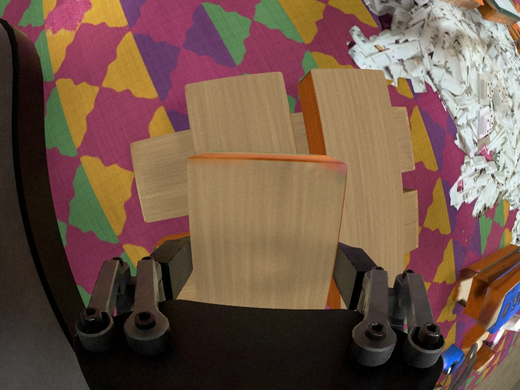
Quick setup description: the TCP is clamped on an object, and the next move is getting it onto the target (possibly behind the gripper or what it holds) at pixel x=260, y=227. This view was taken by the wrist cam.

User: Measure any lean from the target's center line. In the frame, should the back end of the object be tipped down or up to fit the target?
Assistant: up

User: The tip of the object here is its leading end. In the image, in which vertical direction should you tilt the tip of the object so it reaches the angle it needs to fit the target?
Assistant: Down
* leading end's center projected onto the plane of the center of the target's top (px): [259, 226]
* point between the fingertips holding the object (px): [264, 238]
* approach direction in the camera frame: [-0.15, -0.11, 0.98]

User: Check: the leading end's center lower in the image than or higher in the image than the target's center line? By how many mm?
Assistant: 0.8 mm higher
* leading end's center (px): [264, 235]
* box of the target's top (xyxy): [183, 70, 319, 352]

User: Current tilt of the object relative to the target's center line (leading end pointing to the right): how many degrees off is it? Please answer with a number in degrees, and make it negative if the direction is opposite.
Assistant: 11

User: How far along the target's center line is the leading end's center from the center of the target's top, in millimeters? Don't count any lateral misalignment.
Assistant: Unclear from this far: about 18 to 38 mm. A closer look would settle it.
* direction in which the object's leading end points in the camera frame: [0.04, -0.24, 0.97]

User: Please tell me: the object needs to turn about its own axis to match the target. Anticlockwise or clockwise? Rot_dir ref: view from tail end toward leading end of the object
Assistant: anticlockwise
